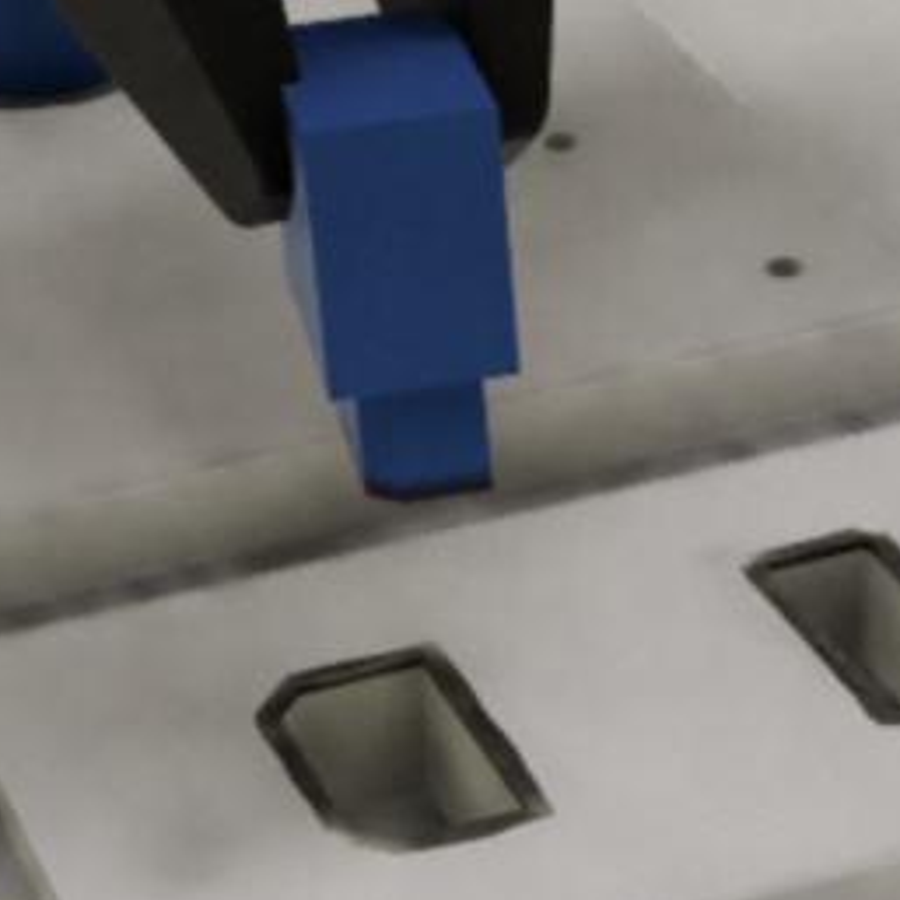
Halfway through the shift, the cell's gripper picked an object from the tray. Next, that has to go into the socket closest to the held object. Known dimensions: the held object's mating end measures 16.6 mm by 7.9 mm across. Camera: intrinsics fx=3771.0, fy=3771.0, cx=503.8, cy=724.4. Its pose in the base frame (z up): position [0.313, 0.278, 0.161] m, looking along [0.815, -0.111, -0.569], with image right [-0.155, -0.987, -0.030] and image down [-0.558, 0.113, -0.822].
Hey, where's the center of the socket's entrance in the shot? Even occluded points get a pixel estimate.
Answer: (394, 750)

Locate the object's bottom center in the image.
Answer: (411, 447)

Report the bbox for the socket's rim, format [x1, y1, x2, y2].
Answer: [279, 658, 523, 838]

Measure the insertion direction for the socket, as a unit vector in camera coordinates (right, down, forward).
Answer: [0.03, 0.82, 0.57]

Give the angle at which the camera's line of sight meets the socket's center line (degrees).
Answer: 55°

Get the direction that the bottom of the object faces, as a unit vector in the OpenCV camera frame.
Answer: [0.08, 0.88, 0.48]

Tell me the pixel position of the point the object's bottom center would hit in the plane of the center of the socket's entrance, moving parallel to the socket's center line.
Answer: (425, 710)

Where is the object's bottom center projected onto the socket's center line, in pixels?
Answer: (378, 485)

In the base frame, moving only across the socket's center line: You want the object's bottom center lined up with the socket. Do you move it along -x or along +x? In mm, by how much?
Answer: -x, 4.2 mm

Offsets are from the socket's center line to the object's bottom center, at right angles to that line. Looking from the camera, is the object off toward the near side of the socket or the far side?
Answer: Far side

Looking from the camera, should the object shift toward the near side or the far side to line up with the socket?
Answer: Near side

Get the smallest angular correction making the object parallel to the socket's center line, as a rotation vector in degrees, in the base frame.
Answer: [2, -7, 0]

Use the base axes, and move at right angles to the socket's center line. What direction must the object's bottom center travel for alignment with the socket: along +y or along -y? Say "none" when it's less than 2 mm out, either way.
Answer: +y

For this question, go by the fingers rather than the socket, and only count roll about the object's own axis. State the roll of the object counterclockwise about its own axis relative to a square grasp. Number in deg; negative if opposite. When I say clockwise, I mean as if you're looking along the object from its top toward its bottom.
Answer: -12

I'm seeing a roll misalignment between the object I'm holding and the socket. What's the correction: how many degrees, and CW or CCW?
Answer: 11° CCW

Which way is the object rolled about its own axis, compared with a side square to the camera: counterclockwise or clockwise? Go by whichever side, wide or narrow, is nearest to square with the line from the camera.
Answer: counterclockwise

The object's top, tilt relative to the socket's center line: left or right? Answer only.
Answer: left

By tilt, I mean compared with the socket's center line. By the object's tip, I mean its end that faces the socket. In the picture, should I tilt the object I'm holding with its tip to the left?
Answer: Yes

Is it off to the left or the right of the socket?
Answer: right

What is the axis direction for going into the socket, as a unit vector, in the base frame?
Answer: [0.00, 0.00, -1.00]

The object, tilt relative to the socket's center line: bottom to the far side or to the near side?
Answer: near side
